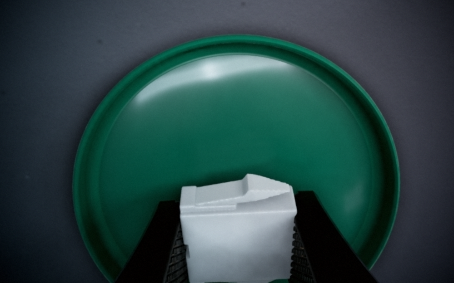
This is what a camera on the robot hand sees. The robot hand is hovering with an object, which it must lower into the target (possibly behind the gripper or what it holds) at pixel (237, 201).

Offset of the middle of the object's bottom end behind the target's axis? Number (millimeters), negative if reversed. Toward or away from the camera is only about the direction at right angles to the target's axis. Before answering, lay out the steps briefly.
Leading end at (238, 222), target at (237, 201)
Gap along the axis ≈ 9.0 mm
Pushed straight in, it lands at (237, 206)
Its miss has a component of 4.2 px away from the viewer
Scale that way ≈ 3.39 px/mm
Offset = 4.2 / 3.39 = 1.2 mm
So: 1.2
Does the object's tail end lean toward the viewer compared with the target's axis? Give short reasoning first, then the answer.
If it were straight, the object would be seen about 28° from end-on
It's seen about 42° from end-on
Its tail end leans 42 - 28 = 14° away from the viewer, so its leading end points toward the viewer
So: No
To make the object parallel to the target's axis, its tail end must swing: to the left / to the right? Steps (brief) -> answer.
Leading end at (238, 222)
10 mm back along its center line: (240, 251)
If it were straight, that would be at (240, 242)
The difference has a component of 1.3 px to the left
At about 4.34 px/mm, that's 1.3 / 4.34 = 0.3 mm
Its tail end leans asin(0.3 / 10) = 2° that way, so its leading end points to the right
So: Right
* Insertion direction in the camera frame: [-0.01, -0.31, 0.95]
